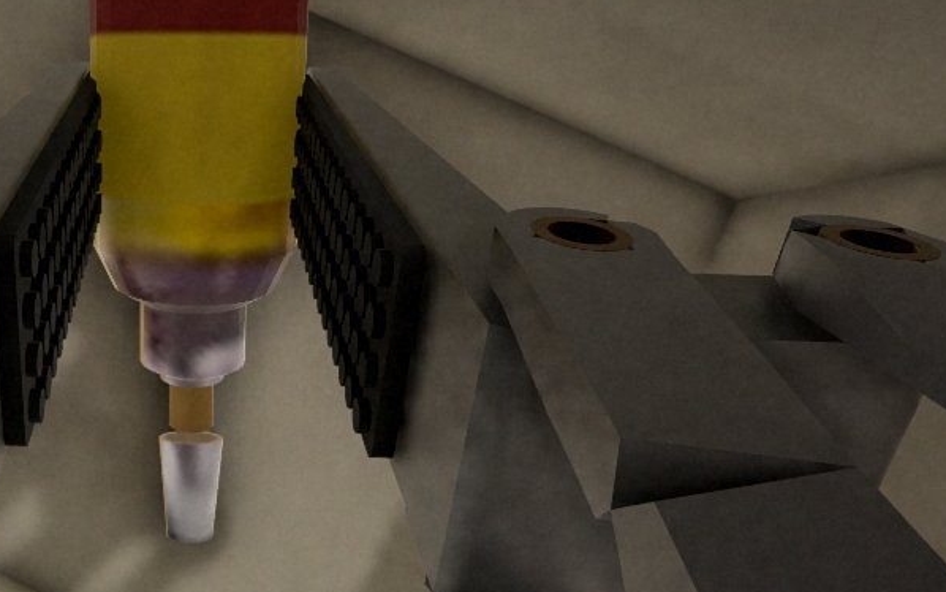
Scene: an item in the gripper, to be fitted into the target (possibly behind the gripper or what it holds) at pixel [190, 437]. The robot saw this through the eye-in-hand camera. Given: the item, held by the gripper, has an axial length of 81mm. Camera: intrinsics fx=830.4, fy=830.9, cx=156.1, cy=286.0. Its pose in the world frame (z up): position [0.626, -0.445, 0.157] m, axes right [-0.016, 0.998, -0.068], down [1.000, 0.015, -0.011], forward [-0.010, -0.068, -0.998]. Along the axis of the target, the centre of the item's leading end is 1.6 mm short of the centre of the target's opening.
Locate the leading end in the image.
(191, 423)
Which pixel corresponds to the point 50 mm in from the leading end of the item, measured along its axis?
(196, 127)
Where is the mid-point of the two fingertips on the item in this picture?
(196, 136)
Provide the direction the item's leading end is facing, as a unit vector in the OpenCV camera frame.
[-0.01, 0.97, 0.26]
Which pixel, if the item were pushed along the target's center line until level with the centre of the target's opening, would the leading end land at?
(191, 432)
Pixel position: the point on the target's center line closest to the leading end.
(191, 428)
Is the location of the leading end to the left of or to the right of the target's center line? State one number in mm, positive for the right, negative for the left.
0.0
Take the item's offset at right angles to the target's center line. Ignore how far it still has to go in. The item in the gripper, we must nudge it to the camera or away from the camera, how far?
To the camera, 3.9 mm.
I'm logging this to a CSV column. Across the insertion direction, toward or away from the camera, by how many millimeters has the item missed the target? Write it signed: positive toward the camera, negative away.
-3.9
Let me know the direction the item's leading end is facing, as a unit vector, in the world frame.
[0.96, -0.01, -0.27]
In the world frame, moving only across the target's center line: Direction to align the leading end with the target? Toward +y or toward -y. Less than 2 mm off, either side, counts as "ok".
ok
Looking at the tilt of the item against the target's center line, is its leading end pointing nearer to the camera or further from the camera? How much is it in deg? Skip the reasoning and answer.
Further, 14°
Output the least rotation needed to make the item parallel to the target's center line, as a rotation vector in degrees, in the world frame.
[0, -14, 0]
